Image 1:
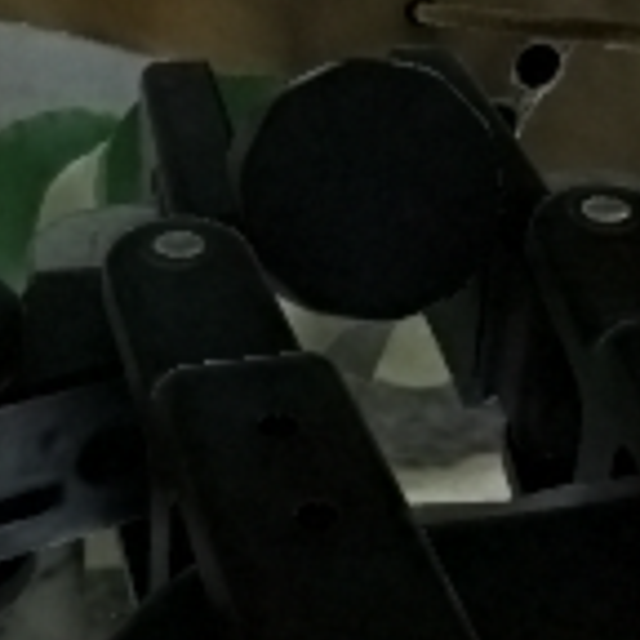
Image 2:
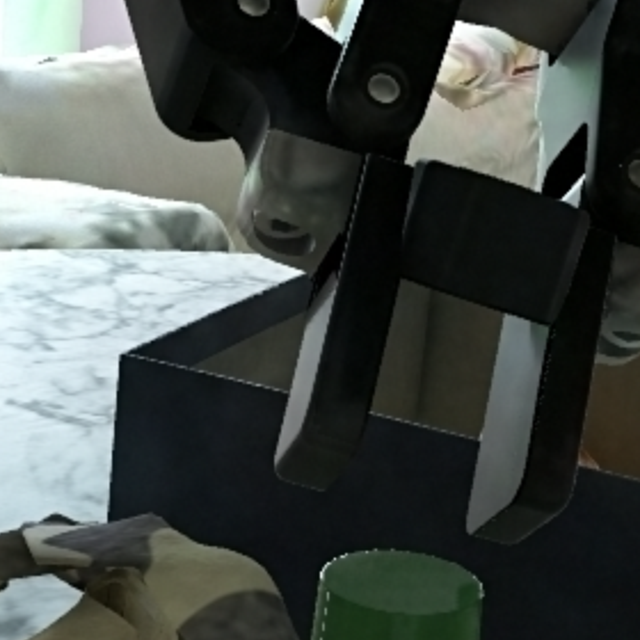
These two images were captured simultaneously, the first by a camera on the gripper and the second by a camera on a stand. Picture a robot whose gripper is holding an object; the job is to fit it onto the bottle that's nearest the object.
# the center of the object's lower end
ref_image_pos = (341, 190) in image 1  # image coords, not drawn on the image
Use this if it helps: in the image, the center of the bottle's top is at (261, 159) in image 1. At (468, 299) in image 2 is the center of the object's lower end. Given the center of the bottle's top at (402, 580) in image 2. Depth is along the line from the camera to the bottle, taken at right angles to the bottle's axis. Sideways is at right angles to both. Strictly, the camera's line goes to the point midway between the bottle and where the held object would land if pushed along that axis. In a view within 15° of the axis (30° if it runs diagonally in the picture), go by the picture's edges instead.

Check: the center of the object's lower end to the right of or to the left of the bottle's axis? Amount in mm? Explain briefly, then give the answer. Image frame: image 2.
Leading end at (468, 299), bottle at (402, 580)
Gap along the axis ≈ 33.8 mm
Pushed straight on, it lands at (438, 554)
Its miss has a component of 32.9 px to the right
Scale that way ≈ 7.97 px/mm
Offset = 32.9 / 7.97 = 4.1 mm
Answer: Right, 4.1 mm

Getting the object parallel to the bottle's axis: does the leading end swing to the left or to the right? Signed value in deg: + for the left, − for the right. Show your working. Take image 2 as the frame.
Leading end at (468, 299)
10 mm back along its center line: (493, 222)
If it were straight, that would be at (477, 220)
The difference has a component of 16.6 px to the right
At about 8.14 px/mm, that's 16.6 / 8.14 = 2.0 mm
Its back end leans asin(2.0 / 10) = 12° that way, so its leading end points to the left
Answer: -12

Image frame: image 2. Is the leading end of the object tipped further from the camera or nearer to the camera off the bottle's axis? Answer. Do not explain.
Nearer

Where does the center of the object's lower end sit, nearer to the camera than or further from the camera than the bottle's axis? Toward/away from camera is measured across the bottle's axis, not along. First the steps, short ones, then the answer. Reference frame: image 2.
Image 2: leading end at (468, 299), bottle at (402, 580)
Image 1: leading end at (341, 190), bottle at (261, 159)
Let g be the gap along the axis, d the offset away from image 2's camera, and s the offset to the right in image 2
s ≈ 4.1 mm
In image 2 it looks 35.0 mm out along the axis: 0.92 g + 0.38 d = 35.0
In image 1 it looks 6.0 mm across the axis (down is positive): 0.83 d - 0.56 s = 6.0
Solving: g = 33.9 mm, d = 10.0 mm
Answer: Further
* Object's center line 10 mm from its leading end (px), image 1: (362, 192)
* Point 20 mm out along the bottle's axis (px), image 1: (329, 123)
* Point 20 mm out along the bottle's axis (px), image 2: (419, 426)
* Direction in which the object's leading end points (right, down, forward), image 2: [-0.32, 0.95, 0.02]
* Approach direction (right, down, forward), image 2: [-0.12, 0.96, 0.24]
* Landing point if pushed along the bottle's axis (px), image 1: (220, 242)

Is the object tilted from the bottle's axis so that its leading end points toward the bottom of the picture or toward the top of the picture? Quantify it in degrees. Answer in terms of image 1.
Up, 4 degrees

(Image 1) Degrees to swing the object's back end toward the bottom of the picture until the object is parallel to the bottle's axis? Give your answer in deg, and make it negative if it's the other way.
-4
